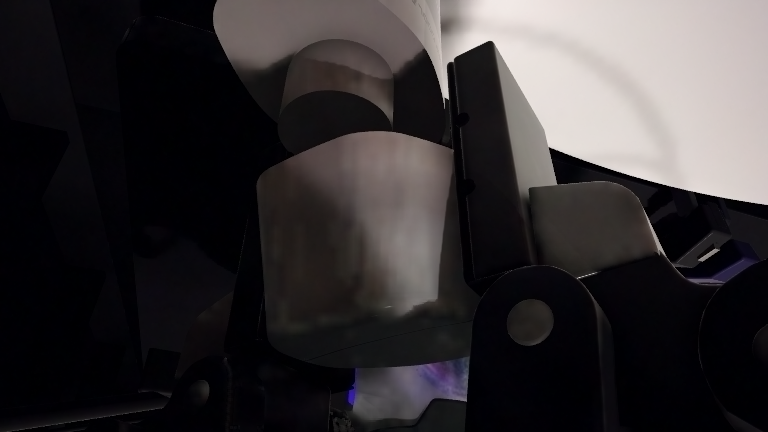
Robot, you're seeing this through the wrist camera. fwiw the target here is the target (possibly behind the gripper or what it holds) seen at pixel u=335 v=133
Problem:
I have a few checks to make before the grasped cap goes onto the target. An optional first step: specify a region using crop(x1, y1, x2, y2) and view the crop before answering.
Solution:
crop(180, 30, 580, 430)
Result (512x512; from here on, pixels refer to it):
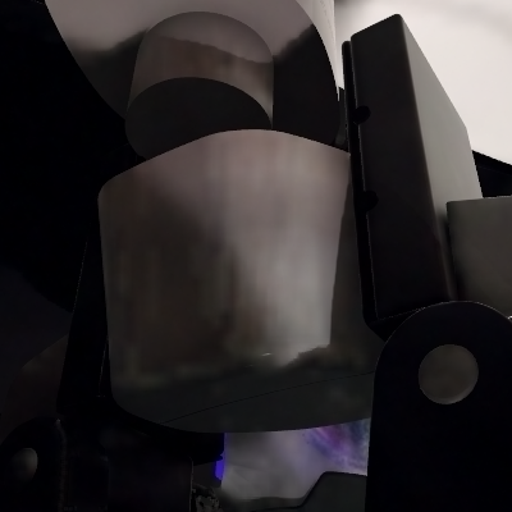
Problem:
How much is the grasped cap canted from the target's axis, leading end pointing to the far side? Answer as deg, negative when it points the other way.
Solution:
-12
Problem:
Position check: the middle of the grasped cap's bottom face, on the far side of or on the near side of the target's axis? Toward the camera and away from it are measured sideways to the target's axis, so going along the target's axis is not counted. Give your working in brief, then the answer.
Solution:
Leading end at x=275, y=223, target at x=198, y=133
Gap along the axis ≈ 10.8 mm
Pushed straight on, it lands at x=276, y=154
Its miss has a component of 17.0 px to the far side
Scale that way ≈ 5.46 px/mm
Offset = 17.0 / 5.46 = 3.1 mm
Final answer: Far side
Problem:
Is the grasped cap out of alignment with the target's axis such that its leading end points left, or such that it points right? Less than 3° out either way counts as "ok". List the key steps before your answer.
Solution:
Leading end at x=275, y=223
20 mm back along its center line: x=303, y=393
If it were straight, that would be at x=274, y=382
The difference has a component of 32.8 px right
At about 9.56 px/mm, that's 32.8 / 9.56 = 3.4 mm
Its tail end leans asin(3.4 / 20) = 10° that way, so its leading end points left
Final answer: Left
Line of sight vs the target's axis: 47°
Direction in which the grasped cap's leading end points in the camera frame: [-0.14, -0.91, 0.38]
